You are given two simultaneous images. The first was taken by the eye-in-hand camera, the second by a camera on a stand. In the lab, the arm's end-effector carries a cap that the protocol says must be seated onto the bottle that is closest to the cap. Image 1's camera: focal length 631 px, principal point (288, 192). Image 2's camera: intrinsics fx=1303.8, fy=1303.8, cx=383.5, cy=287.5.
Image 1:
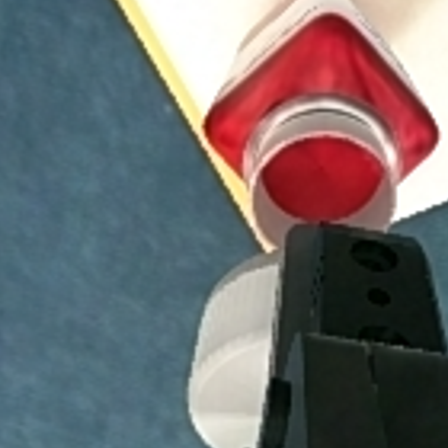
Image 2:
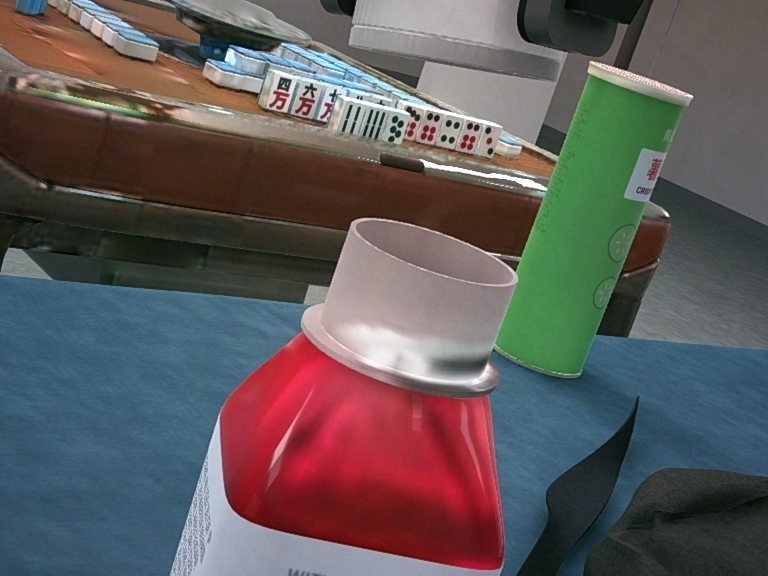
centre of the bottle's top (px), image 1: (322, 201)
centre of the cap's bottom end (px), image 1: (312, 328)
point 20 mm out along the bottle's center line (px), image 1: (324, 243)
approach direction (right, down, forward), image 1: [0.03, -0.40, 0.92]
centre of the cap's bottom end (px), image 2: (452, 64)
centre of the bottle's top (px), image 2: (435, 250)
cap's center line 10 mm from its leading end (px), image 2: (461, 11)
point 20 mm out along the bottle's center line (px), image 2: (468, 152)
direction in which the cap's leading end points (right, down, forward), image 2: [-0.17, 0.97, 0.16]
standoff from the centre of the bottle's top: 3.40 cm
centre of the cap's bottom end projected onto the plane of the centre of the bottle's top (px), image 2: (396, 229)
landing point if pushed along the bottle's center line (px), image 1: (311, 242)
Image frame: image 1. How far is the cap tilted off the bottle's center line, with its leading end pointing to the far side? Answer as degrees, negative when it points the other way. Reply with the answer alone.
-10.1
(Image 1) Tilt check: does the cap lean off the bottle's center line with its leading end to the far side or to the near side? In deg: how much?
10.1 degrees to the near side
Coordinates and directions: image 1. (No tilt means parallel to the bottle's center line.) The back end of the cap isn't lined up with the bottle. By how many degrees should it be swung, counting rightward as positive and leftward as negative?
+1.5°
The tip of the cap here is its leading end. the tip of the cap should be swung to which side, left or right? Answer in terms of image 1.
left
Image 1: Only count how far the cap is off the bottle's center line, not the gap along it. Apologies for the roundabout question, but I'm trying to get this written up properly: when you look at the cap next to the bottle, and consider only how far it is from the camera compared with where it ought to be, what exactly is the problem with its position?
It's too far from the camera
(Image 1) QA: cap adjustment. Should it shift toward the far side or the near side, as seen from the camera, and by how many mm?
Near side, 10.5 mm
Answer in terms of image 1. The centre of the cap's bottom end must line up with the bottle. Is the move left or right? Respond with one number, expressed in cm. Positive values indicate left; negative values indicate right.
-0.29
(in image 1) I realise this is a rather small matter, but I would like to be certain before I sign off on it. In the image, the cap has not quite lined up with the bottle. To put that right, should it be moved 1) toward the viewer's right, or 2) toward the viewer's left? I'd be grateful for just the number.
1
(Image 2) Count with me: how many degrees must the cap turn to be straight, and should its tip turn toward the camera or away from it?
5.5 degrees, away from the camera.
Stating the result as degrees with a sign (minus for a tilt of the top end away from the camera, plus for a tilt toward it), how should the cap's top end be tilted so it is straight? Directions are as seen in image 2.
+5.5°
